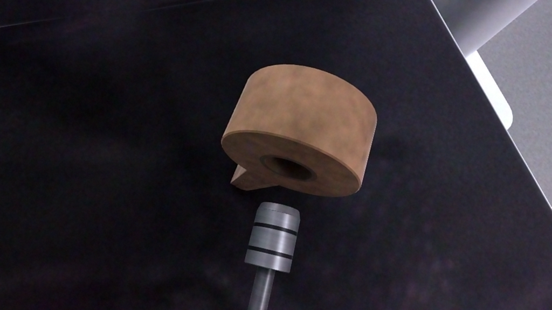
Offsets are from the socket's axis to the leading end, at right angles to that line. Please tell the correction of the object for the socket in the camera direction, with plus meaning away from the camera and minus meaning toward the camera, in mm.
-5 mm
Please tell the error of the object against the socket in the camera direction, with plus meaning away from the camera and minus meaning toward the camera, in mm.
+5 mm
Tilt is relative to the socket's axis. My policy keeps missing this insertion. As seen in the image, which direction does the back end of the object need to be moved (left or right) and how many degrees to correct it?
Left, 6 degrees
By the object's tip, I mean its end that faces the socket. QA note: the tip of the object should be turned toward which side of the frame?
Right
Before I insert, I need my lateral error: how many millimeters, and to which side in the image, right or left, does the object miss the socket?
2 mm, right
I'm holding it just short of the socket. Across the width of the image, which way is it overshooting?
To the right.
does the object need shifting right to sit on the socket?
no
